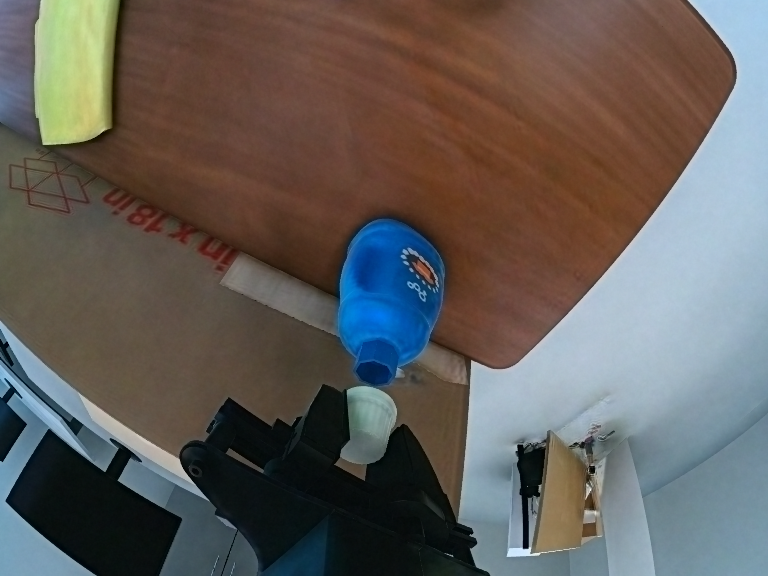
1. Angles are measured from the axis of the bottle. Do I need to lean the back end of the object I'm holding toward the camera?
No.
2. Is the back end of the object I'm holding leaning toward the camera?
Yes.
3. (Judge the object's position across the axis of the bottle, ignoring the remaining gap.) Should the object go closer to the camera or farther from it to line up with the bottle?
Farther
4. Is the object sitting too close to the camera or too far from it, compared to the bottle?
Too close
